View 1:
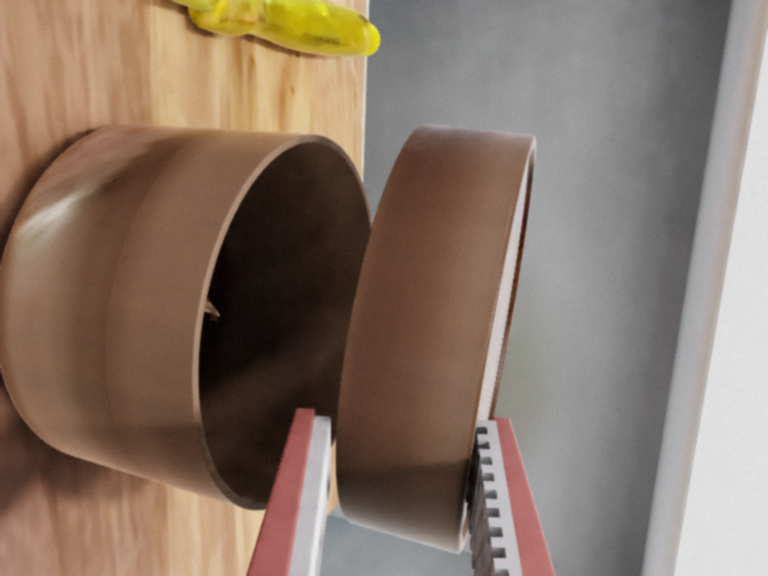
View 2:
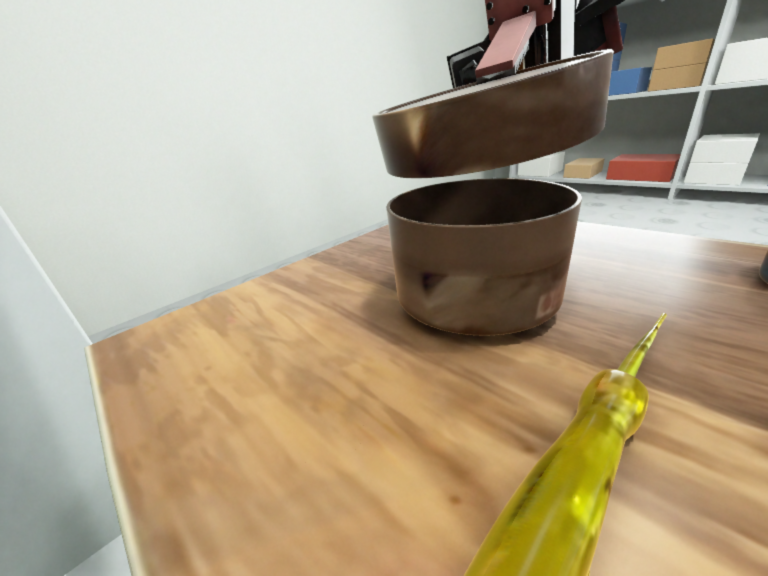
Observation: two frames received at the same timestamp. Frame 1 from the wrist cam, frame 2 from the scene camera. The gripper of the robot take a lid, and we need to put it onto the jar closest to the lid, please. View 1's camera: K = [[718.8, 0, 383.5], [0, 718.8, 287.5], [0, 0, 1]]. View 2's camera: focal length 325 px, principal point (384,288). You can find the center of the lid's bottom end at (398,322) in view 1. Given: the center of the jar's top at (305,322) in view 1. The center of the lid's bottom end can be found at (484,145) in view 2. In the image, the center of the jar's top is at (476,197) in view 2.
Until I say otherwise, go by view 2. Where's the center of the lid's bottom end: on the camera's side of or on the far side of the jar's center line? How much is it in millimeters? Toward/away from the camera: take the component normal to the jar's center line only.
Camera's side, 2.6 mm
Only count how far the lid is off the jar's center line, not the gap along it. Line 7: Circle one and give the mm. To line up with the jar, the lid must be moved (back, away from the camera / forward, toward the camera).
Back, away from the camera, 2.6 mm
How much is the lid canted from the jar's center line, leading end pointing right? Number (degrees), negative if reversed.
+7
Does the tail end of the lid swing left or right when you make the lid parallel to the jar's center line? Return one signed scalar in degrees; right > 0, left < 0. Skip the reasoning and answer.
+7
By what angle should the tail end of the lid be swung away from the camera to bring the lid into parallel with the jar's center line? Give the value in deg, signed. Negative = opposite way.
+4
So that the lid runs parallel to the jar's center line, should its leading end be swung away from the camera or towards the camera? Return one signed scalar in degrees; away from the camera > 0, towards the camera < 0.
-4
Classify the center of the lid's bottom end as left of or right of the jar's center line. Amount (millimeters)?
Right, 2.9 mm
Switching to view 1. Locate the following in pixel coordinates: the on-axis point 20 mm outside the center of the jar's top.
(376,334)
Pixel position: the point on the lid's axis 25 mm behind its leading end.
(498,341)
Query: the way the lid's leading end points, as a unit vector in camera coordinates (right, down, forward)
[-0.96, -0.17, 0.21]
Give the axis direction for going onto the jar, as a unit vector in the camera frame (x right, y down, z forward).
[-0.93, -0.14, 0.34]
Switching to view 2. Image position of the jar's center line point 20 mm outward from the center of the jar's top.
(477,156)
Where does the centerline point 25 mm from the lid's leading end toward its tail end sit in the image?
(479,86)
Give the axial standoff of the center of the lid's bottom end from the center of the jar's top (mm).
25.4 mm
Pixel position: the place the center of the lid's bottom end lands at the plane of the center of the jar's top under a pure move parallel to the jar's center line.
(482,198)
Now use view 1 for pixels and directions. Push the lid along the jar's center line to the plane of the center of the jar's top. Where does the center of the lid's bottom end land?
(307,308)
